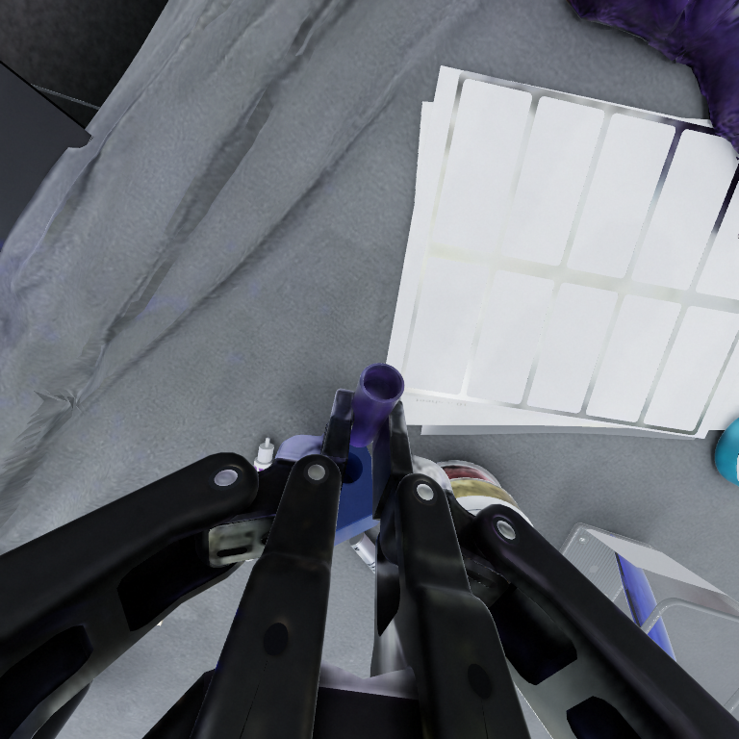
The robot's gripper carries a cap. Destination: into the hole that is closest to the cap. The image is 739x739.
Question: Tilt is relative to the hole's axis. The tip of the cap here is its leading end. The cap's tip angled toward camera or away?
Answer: away
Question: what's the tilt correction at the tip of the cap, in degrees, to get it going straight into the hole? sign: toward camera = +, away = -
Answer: +11°
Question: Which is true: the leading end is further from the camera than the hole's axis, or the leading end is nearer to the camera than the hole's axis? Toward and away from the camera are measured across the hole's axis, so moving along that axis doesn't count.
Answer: further
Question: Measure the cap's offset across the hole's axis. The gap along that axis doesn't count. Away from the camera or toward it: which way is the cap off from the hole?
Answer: away
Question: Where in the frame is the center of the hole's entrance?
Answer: (346, 467)
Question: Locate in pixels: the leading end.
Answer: (359, 431)
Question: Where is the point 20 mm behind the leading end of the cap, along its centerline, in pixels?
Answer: (367, 413)
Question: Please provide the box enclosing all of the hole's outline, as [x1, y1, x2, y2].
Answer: [330, 452, 362, 483]
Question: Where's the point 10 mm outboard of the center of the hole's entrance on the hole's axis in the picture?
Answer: (349, 458)
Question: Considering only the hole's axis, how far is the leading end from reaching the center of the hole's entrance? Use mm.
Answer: 33.1 mm
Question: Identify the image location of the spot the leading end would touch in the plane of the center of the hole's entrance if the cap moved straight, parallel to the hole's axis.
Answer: (348, 463)
